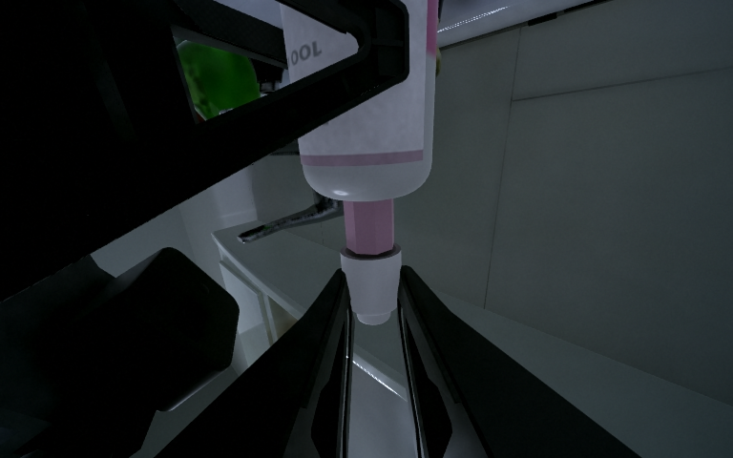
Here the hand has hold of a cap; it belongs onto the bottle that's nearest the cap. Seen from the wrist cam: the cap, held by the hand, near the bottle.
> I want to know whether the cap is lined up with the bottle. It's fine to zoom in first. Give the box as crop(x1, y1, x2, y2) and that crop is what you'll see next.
crop(310, 210, 450, 350)
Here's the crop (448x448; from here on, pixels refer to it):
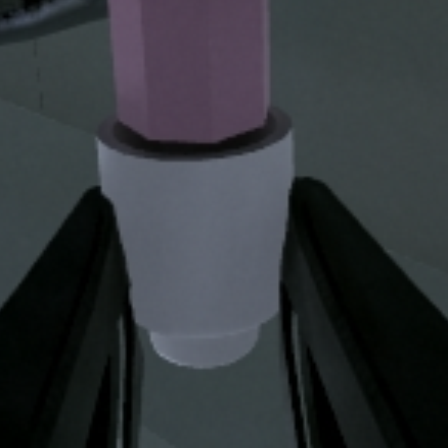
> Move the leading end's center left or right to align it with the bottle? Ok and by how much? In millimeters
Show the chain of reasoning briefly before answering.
Leading end at [194, 124], bottle at [195, 110]
Gap along the axis ≈ 1.8 mm
Pushed straight on, it lands at [193, 111]
Its miss has a component of 2.2 px left
Scale that way ≈ 8.31 px/mm
Offset = 2.2 / 8.31 = 0.3 mm
Answer: 0.3 mm right
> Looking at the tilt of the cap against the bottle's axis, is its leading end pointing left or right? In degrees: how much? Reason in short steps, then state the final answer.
Leading end at [194, 124]
20 mm back along its center line: [201, 272]
If it were straight, that would be at [201, 264]
The difference has a component of 0.3 px left
At about 7.78 px/mm, that's 0.3 / 7.78 = 0.0 mm
Its rear end leans asin(0.0 / 20) = 0° that way
Answer: 0°
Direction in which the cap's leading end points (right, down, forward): [-0.05, -0.97, -0.25]
